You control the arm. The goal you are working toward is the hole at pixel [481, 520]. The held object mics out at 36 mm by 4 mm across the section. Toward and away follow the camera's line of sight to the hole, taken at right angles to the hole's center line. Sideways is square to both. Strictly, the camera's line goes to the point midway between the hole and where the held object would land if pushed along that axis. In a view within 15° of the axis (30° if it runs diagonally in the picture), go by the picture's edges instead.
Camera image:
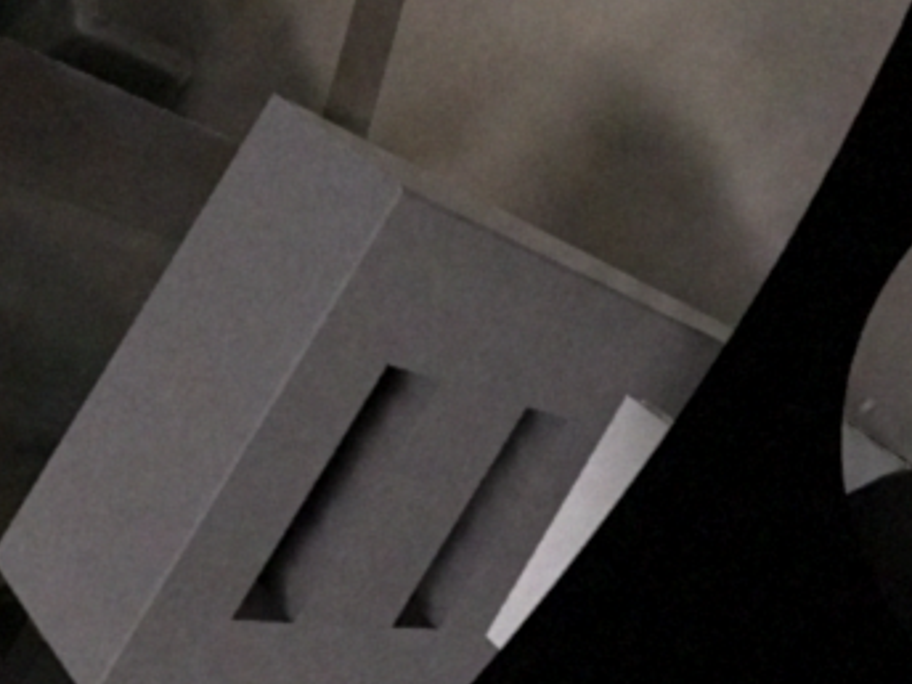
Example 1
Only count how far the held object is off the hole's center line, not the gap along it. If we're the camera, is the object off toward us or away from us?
toward us
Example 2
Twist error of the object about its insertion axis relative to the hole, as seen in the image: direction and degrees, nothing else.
counterclockwise 2.1°
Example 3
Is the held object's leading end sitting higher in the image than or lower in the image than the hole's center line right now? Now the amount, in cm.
0.81 cm higher
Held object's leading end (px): (567, 517)
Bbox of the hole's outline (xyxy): [390, 406, 568, 630]
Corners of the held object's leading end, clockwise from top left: (627, 394), (647, 400), (509, 635), (485, 635)
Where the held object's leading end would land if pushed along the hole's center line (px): (424, 393)
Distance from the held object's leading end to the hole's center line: 2.89 cm
